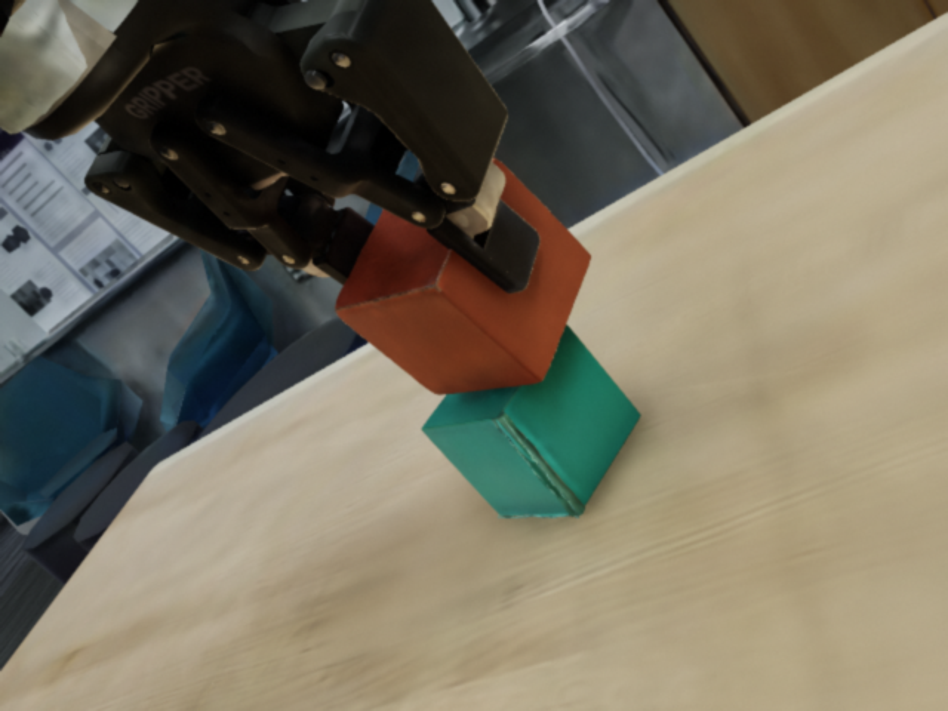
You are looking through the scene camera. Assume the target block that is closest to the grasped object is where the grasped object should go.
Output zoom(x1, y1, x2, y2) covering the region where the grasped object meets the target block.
zoom(350, 50, 750, 450)
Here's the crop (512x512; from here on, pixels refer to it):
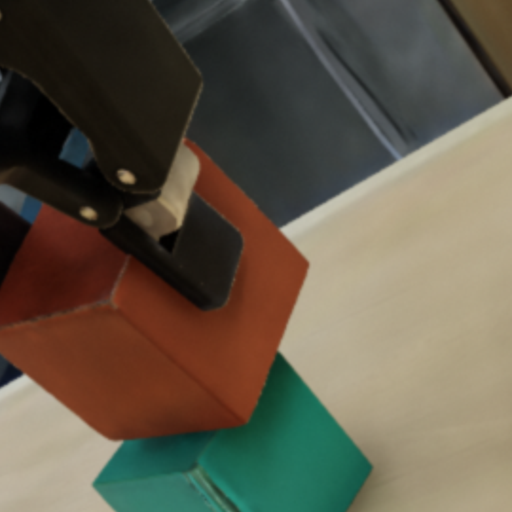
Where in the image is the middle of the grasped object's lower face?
(209,355)
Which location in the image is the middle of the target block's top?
(182,416)
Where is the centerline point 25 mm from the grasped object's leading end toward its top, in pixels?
(146,297)
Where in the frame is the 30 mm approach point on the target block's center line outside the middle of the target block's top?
(109,333)
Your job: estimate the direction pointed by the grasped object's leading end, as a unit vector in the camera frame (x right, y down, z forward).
[0.65, 0.56, 0.52]
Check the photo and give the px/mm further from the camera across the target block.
1.4
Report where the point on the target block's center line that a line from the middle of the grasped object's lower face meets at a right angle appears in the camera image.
(163,394)
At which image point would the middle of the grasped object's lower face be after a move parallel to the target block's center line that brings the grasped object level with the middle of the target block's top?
(229,377)
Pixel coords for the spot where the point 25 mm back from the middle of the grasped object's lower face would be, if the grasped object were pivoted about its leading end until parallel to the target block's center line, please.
(148,284)
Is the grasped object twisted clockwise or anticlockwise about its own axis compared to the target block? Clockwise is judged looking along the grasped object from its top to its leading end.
Anticlockwise
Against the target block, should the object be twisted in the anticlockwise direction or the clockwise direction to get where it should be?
clockwise
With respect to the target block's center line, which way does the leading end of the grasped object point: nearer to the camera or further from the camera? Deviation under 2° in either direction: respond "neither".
Further
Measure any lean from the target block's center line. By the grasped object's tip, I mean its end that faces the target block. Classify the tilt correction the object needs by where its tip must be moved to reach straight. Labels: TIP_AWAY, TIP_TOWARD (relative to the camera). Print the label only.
TIP_TOWARD
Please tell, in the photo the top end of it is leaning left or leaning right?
left
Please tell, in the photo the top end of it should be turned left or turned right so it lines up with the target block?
right
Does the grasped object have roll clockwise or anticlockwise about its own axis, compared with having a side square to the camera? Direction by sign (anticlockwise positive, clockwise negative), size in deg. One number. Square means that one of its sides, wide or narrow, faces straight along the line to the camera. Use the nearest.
35
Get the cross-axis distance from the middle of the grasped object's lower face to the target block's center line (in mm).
15.8
